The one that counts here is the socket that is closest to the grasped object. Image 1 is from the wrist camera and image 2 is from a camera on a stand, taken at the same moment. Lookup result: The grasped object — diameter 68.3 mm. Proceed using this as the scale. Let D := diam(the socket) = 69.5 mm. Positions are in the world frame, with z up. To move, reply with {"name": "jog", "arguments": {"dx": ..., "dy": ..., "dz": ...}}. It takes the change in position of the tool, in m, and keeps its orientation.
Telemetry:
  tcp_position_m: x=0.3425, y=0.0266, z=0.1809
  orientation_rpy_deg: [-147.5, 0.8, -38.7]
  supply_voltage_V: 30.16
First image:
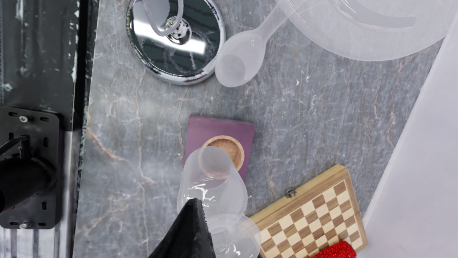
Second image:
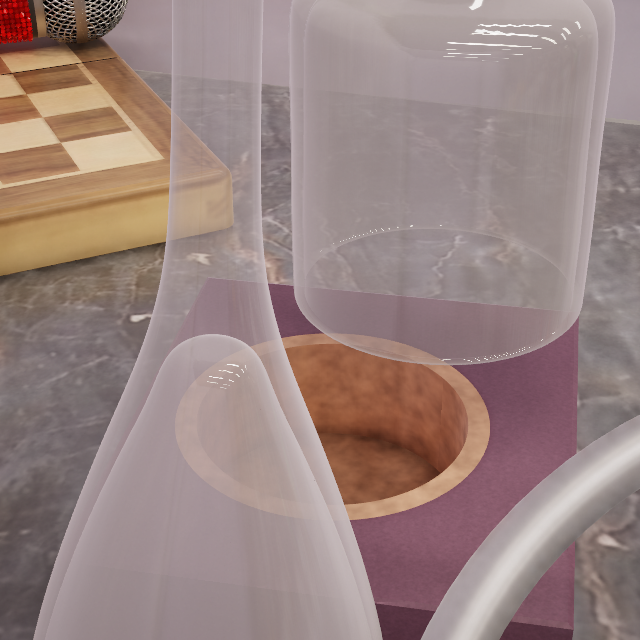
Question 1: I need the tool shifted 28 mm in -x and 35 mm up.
{"name": "jog", "arguments": {"dx": -0.0280, "dy": 0.0000, "dz": 0.0350}}
